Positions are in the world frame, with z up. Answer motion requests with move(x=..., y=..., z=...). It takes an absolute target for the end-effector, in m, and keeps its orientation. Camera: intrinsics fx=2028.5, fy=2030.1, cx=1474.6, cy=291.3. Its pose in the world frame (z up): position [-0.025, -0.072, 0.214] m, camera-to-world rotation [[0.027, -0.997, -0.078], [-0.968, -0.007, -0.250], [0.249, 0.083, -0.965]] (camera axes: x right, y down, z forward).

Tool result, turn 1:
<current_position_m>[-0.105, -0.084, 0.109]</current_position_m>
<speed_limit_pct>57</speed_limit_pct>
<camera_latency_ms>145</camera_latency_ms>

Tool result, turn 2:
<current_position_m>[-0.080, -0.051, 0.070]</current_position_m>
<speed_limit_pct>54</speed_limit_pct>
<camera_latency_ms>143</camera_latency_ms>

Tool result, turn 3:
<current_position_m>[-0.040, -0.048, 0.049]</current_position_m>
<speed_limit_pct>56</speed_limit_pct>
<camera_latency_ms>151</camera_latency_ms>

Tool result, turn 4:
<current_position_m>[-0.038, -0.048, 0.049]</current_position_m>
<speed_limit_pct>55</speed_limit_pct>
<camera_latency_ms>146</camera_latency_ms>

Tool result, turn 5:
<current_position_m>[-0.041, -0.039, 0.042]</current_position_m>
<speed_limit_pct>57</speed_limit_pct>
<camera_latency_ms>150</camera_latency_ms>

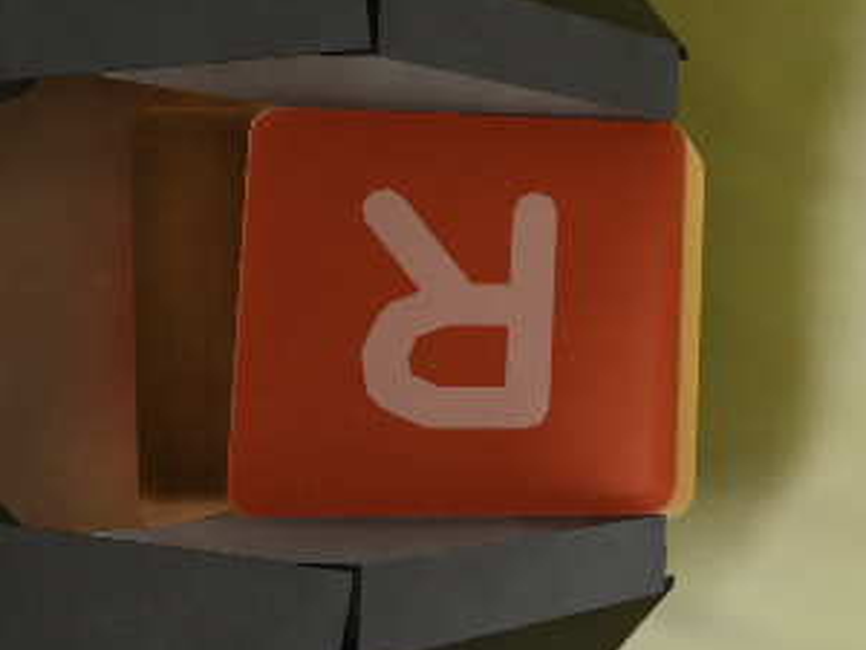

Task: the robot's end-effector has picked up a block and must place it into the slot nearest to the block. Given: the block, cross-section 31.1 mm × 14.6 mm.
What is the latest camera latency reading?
150 ms

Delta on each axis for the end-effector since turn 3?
[-0.001, 0.009, -0.007]
